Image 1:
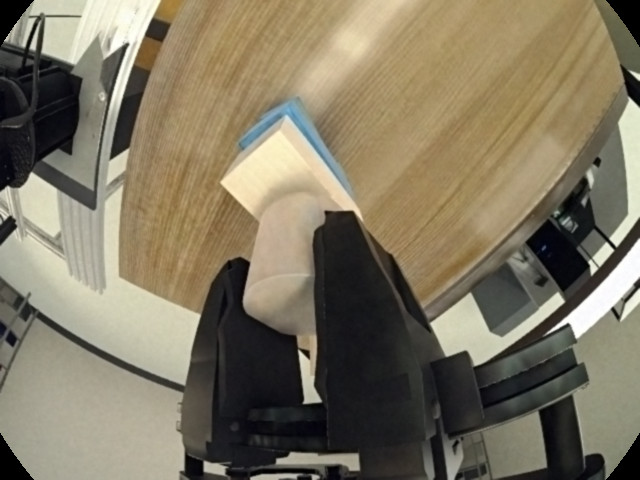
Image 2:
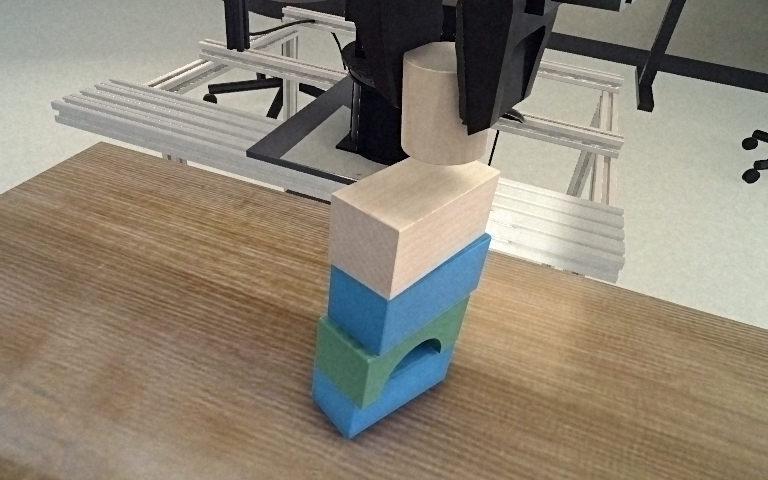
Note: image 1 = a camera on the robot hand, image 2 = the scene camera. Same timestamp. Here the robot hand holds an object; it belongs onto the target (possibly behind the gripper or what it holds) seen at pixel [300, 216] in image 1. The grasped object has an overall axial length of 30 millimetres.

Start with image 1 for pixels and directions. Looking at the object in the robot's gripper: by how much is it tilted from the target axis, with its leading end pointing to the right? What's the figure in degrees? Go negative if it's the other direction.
1

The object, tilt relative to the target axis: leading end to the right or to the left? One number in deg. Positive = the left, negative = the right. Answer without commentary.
-1

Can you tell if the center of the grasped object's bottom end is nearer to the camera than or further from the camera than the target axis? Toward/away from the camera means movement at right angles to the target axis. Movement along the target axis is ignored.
nearer

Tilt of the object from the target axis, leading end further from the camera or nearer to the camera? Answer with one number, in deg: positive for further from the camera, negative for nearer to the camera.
-5
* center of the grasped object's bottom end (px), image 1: [304, 228]
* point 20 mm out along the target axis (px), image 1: [298, 251]
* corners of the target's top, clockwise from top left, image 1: [217, 181], [279, 129], [372, 247], [315, 277]
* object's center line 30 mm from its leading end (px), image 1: [301, 311]
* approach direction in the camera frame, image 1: [-0.03, -0.62, 0.78]
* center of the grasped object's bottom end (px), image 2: [443, 145]
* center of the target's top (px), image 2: [421, 180]
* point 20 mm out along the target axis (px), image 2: [430, 128]
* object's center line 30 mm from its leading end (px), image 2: [450, 55]
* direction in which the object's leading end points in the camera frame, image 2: [-0.01, 0.81, 0.59]
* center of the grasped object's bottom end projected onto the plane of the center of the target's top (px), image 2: [436, 183]
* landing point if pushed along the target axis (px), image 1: [305, 205]

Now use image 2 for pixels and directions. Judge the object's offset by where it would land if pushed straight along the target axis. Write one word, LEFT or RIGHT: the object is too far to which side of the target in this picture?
RIGHT

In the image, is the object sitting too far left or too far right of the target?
Right

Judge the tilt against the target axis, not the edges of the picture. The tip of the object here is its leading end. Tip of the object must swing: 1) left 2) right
1
